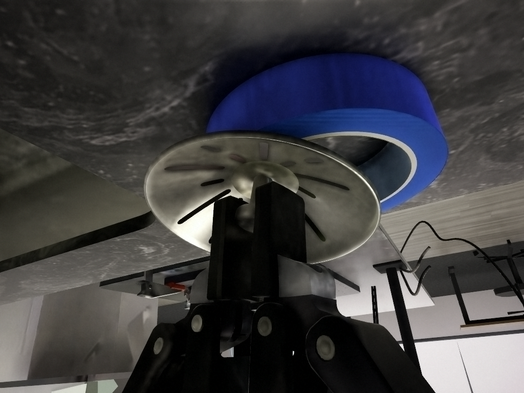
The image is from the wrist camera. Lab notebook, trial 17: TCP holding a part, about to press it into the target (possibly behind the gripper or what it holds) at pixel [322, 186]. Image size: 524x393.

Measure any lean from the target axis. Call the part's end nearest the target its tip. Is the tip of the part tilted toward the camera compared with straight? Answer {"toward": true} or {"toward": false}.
{"toward": false}

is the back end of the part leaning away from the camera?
no

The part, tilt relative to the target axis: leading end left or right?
right

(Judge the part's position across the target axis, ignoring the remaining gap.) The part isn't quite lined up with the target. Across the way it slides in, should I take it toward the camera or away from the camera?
away

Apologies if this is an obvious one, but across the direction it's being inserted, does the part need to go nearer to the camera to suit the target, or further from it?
further

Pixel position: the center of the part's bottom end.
[265, 179]

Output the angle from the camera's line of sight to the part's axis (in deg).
53°

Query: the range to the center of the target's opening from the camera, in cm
15.7 cm

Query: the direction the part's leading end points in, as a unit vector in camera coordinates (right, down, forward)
[0.13, -0.82, 0.56]

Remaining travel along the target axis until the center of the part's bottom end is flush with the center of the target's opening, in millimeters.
5 mm

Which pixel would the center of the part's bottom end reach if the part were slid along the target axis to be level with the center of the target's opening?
[264, 168]
